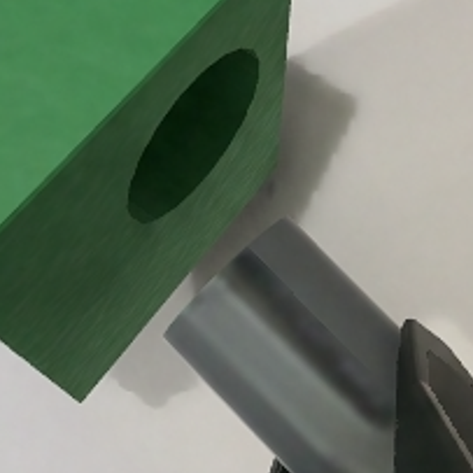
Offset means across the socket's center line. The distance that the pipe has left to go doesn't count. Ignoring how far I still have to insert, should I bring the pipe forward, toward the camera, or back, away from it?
I should bring it forward.
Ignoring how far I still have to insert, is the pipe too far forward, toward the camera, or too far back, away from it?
It's too far back.
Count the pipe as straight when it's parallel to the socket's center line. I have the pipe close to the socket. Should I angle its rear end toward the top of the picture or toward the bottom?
Top
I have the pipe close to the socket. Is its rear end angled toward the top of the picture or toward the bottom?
Bottom
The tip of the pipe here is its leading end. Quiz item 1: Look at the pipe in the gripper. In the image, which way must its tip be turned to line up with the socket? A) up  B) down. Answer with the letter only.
B
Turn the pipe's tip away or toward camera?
away
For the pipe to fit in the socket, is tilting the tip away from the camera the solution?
Yes
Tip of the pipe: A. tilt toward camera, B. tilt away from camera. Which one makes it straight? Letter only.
B
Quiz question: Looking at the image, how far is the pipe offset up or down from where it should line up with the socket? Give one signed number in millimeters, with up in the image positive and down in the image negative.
-22.1 mm
